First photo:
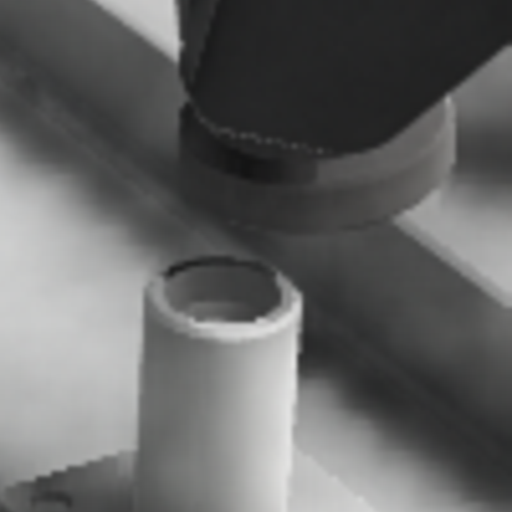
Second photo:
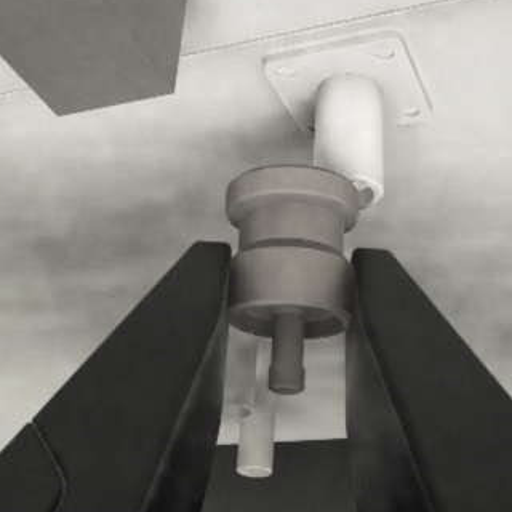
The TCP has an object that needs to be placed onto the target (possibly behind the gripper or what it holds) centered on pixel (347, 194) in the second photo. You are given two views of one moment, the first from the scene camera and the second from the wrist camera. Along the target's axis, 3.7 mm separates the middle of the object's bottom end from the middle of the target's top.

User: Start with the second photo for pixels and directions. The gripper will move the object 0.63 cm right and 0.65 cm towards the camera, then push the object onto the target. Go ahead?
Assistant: No. That move goes the wrong way. Tilt the object's tail end 6.8° towards the camera, pivoting on its leading end. Shift the object 0.63 cm right and 0.65 cm away from the camera. Then guide it straight on.
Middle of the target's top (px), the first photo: [222, 293]
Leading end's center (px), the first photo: [315, 166]
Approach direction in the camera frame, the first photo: [0.07, 0.83, 0.55]
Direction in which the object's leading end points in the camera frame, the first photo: [0.18, 0.81, 0.55]
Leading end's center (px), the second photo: [292, 191]
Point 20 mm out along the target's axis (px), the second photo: [345, 355]
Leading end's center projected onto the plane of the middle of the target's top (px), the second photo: [294, 163]
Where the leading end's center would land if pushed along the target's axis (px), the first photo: [311, 224]
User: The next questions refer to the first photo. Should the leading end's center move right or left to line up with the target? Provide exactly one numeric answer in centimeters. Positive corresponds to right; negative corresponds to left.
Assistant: -0.45
